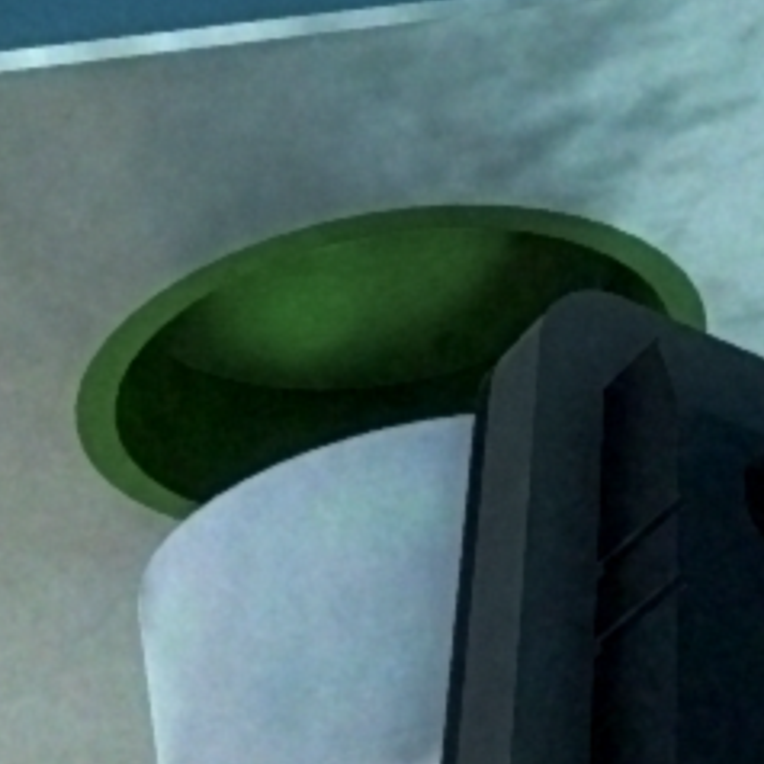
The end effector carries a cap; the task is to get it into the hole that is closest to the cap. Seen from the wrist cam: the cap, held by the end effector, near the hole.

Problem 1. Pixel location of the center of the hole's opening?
(402, 388)
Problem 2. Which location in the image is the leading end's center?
(418, 550)
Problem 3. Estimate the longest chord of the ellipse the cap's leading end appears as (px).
555
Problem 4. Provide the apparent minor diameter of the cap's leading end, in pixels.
233
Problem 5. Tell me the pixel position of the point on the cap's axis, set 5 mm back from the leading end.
(433, 630)
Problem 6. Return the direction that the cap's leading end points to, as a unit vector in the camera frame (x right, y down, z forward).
[-0.25, -0.75, 0.61]
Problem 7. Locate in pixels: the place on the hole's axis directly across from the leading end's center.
(425, 552)
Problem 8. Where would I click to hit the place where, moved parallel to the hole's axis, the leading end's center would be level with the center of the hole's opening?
(396, 386)
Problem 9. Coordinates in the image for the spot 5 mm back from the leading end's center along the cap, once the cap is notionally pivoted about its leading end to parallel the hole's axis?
(429, 630)
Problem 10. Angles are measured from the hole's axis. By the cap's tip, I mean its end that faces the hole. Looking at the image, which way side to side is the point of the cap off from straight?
Left
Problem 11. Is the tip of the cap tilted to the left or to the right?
The tip is tilted to the left.
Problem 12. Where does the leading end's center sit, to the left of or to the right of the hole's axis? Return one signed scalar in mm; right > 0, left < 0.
0
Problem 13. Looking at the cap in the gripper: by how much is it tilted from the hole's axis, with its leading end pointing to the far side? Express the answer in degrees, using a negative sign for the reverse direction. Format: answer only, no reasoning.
-1
